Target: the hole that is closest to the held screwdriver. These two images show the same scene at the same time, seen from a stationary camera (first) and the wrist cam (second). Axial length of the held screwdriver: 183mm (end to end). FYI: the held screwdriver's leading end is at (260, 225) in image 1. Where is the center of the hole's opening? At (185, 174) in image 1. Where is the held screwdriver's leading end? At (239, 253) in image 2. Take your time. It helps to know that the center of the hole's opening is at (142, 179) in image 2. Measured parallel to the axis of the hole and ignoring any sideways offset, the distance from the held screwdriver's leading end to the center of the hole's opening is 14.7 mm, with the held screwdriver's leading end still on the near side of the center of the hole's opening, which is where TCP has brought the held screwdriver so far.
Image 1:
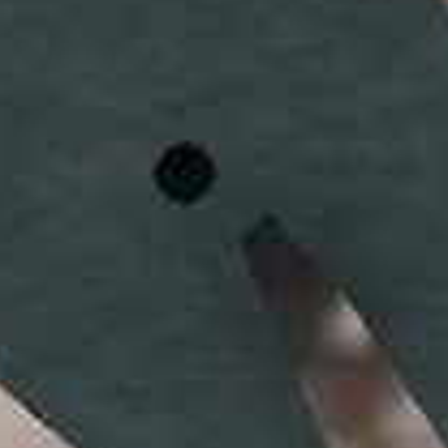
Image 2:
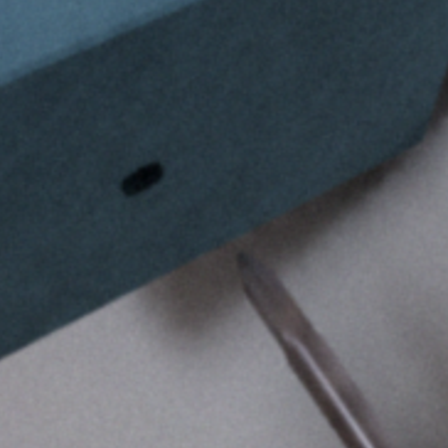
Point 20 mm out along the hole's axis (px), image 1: (206, 244)
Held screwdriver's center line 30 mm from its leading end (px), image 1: (352, 390)
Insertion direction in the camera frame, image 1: [-0.18, -0.49, 0.85]
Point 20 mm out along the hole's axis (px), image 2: (238, 317)
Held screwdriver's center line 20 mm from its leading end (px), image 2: (337, 395)
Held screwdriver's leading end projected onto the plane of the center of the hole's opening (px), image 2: (167, 151)
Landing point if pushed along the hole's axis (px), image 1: (237, 176)
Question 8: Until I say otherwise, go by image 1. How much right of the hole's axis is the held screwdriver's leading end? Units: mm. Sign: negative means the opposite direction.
4.6
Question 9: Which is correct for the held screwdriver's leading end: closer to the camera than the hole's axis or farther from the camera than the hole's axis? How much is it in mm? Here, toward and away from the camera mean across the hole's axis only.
Farther, 2.0 mm
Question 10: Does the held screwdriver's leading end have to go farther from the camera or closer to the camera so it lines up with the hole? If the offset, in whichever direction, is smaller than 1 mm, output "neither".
Closer
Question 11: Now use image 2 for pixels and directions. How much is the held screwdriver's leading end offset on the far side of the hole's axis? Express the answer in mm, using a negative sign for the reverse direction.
-2.7
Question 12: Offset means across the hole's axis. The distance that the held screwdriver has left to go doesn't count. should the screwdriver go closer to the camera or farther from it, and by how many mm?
farther from the camera, 2.7 mm
